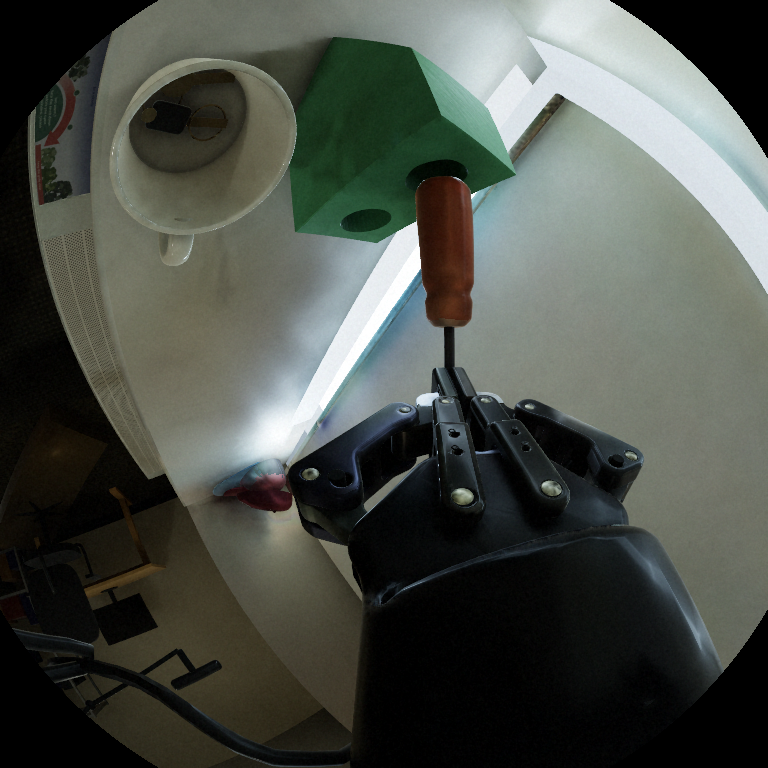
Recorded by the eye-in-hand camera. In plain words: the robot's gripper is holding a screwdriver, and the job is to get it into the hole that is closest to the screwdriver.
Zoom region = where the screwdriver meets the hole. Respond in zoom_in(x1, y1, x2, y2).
zoom_in(330, 130, 620, 420)
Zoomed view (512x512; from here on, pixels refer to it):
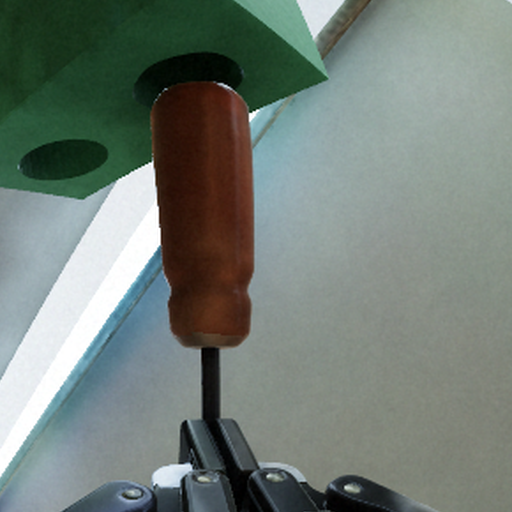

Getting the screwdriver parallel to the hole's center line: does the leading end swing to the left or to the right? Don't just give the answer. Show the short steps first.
Leading end at (198, 101)
50 mm back along its center line: (207, 235)
If it were straight, that would be at (231, 232)
The difference has a component of 24.4 px to the left
At about 3.11 px/mm, that's 24.4 / 3.11 = 7.8 mm
Its back end leans asin(7.8 / 50) = 9° that way, so its leading end points to the right
Final answer: left

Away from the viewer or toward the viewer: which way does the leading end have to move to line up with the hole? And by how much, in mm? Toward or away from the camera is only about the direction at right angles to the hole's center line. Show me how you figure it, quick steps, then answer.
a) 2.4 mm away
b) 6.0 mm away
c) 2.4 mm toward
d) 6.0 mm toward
Leading end at (198, 101), hole at (188, 84)
Gap along the axis ≈ 4.2 mm
Pushed straight in, it lands at (195, 91)
Its miss has a component of 8.7 px away from the viewer
Scale that way ≈ 1.46 px/mm
Offset = 8.7 / 1.46 = 6.0 mm
Final answer: d
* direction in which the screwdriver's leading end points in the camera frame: [-0.01, -0.99, -0.11]
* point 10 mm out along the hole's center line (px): (195, 108)
